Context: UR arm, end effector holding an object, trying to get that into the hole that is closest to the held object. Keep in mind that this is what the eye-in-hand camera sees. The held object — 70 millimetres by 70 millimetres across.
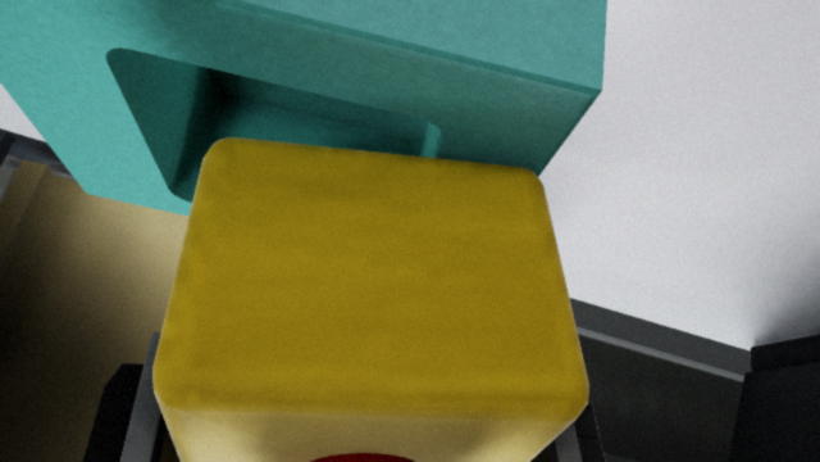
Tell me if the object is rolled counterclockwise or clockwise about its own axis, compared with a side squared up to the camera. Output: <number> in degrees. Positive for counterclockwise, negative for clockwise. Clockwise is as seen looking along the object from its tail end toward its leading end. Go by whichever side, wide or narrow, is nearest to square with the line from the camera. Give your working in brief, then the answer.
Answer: Across its leading end, its midline runs from [227, 230] to [490, 251]
Square to the camera, that would run from [229, 240] to [494, 243]
So it's rolled about 7° clockwise
So: -7

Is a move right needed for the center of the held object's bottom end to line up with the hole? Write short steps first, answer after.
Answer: Leading end at [363, 241], hole at [283, 169]
Gap along the axis ≈ 14.0 mm
Pushed straight in, it lands at [375, 192]
Its miss has a component of 94.0 px right
Scale that way ≈ 3.97 px/mm
Offset = 94.0 / 3.97 = 23.7 mm
So: no

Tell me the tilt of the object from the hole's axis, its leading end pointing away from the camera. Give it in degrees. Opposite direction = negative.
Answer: 16

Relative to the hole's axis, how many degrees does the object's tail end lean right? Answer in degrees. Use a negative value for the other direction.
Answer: 8

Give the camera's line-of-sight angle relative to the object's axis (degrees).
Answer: 54°

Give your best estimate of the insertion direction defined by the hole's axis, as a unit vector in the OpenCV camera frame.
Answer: [0.17, -0.90, 0.41]

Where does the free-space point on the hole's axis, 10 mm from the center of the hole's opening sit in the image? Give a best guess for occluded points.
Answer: [273, 204]

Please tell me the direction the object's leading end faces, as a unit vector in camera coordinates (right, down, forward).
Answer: [-0.04, -0.79, 0.61]
